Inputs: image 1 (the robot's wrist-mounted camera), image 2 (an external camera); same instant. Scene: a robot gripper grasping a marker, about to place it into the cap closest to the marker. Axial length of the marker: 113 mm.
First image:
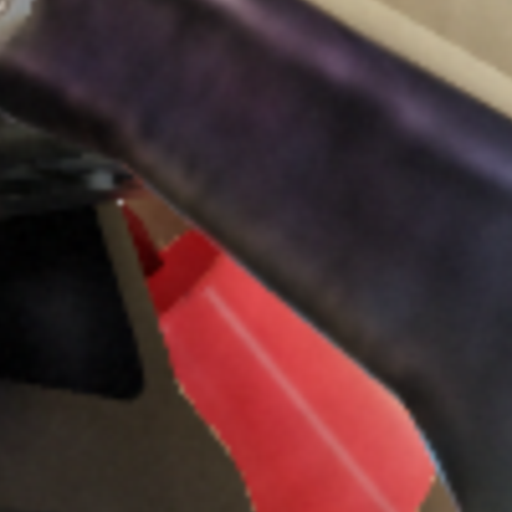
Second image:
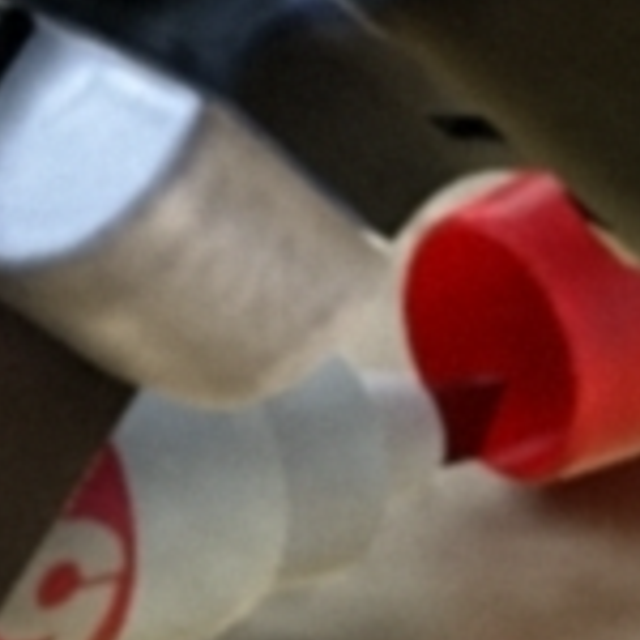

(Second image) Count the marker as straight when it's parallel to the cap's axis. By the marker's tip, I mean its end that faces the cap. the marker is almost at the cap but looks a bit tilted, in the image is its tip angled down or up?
its tip is angled down.
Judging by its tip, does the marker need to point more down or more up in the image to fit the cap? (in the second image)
up
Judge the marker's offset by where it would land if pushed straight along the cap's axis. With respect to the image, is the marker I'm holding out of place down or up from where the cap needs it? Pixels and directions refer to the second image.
down
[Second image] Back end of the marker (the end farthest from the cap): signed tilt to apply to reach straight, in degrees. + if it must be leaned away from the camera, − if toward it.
4°
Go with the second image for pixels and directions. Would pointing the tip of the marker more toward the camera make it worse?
No
